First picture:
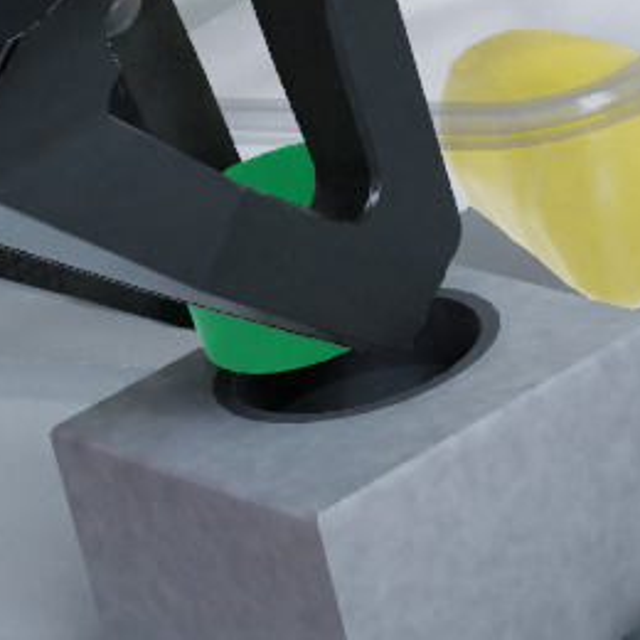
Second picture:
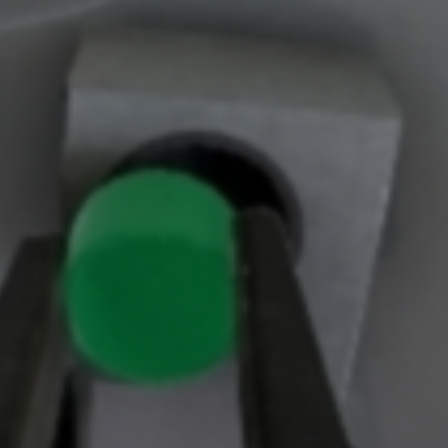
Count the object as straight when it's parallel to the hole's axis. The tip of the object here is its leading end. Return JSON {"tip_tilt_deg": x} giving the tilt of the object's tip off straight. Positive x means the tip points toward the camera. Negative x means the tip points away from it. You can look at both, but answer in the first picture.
{"tip_tilt_deg": -4}
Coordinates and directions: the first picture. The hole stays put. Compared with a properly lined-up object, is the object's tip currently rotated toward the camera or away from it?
The tip is rotated 4° away from the camera.
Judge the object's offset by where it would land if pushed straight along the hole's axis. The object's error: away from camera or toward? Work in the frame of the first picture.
Away from the camera.
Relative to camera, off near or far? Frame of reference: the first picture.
Far
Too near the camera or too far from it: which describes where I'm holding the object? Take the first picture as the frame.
Too far from it.
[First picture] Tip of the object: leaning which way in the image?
Right
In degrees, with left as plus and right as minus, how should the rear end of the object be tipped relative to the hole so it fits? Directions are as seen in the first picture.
-5°
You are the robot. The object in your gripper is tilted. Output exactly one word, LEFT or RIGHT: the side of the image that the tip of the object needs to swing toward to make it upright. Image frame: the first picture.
LEFT
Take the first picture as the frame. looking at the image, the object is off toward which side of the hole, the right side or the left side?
the left side
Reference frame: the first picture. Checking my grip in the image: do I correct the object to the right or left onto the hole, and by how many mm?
Right, 3 mm
